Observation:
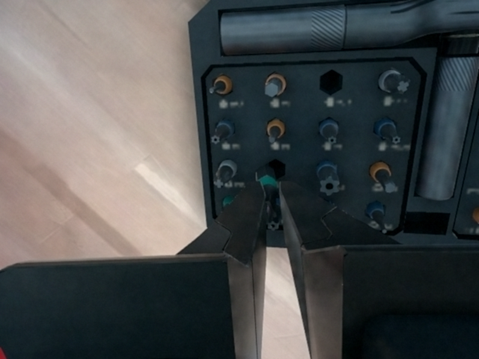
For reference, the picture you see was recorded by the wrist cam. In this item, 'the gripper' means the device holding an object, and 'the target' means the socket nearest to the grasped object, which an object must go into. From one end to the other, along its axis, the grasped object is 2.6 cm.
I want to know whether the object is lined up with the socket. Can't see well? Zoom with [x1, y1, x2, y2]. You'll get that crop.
[200, 140, 300, 240]
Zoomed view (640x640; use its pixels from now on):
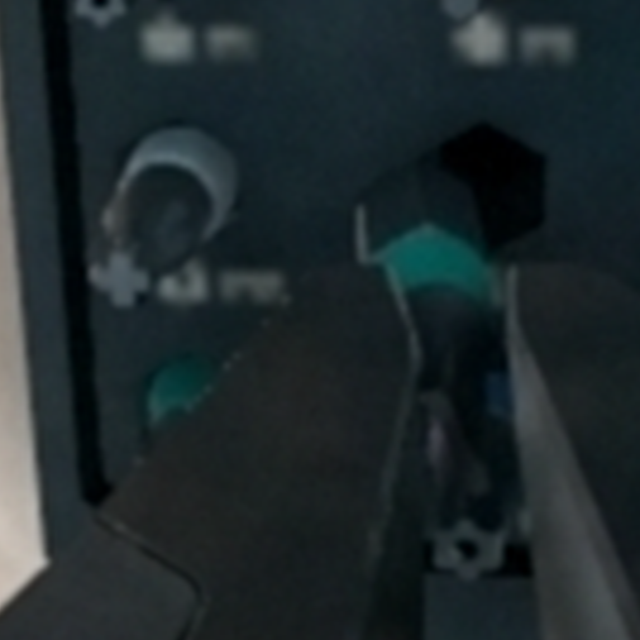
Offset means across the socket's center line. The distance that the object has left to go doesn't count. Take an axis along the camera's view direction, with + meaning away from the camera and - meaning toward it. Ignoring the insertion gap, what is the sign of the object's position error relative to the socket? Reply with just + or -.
+
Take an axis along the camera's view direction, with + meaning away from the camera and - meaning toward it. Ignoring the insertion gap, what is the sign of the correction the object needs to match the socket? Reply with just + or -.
-
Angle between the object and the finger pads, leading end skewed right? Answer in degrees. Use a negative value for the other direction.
-1
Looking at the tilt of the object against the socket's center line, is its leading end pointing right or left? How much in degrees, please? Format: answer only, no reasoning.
left, 11°
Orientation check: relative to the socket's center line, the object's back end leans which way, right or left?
right
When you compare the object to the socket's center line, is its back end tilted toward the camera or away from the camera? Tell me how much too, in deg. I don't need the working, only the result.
away, 1°
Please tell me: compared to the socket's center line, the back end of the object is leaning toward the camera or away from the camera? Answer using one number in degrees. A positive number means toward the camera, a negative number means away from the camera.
-1
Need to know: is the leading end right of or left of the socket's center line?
left
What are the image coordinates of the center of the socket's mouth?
(483, 188)
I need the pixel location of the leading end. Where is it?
(413, 212)
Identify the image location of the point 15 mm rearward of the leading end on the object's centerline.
(437, 335)
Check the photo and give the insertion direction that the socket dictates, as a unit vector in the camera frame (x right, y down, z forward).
[0.18, -0.37, 0.91]
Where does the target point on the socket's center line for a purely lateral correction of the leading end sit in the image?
(481, 196)
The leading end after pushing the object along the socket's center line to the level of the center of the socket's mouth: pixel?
(416, 204)
